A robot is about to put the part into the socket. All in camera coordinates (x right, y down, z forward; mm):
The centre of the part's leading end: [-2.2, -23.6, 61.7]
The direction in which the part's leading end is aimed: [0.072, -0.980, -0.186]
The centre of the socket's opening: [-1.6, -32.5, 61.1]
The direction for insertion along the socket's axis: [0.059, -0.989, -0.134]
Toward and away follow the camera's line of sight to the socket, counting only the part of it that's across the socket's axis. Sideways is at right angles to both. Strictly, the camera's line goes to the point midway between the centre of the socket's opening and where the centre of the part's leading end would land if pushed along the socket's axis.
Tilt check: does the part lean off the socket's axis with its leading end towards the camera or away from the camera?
towards

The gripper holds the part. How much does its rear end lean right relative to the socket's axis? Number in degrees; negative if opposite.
-0.6

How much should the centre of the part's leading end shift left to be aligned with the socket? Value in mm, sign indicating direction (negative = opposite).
0

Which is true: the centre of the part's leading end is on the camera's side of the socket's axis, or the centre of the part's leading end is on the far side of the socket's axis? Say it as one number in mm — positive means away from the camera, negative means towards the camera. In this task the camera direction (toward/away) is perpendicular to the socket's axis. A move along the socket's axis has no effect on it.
-1
